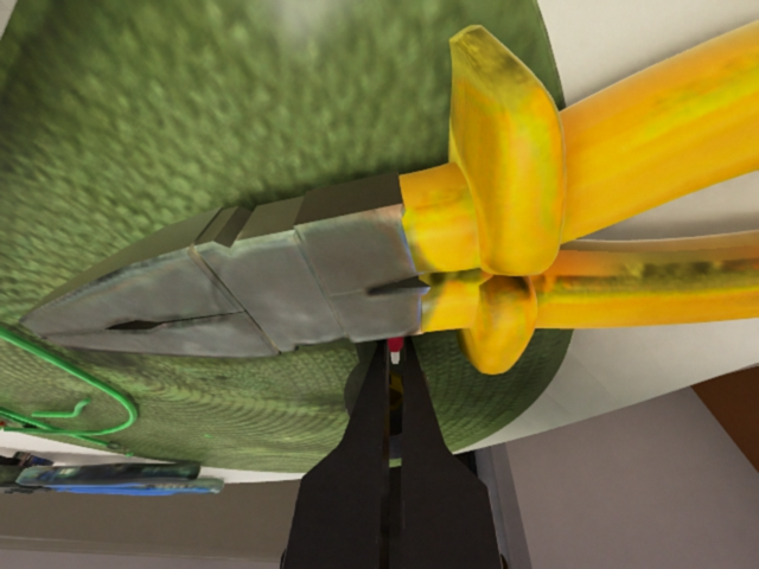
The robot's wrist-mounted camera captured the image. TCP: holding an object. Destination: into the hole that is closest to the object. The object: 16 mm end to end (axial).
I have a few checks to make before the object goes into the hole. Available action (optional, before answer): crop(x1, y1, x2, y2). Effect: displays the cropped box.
crop(320, 310, 460, 450)
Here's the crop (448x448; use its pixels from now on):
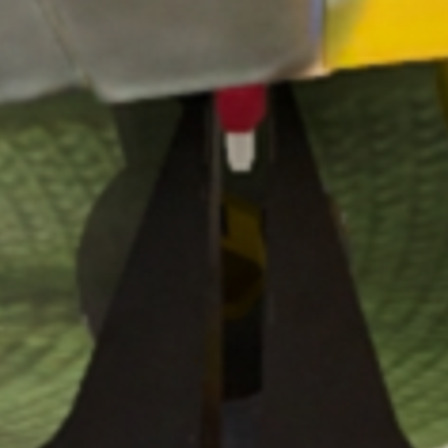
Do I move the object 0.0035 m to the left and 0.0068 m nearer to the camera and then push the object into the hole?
Not yet. Tilt the object's rear end 4.4 degrees further from the camera, pivoting on its leading end. Then make that move, and guide it straight in.
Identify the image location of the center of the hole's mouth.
[212, 252]
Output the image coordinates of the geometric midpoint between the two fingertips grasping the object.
[238, 52]
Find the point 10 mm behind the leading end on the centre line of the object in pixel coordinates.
[237, 108]
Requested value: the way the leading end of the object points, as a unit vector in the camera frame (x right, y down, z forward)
[0.06, 0.66, 0.75]
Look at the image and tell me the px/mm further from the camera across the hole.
11.1
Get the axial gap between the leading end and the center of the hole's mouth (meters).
0.0024 m
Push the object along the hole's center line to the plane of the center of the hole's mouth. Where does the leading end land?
[241, 176]
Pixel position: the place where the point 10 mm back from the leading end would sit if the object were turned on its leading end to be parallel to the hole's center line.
[233, 100]
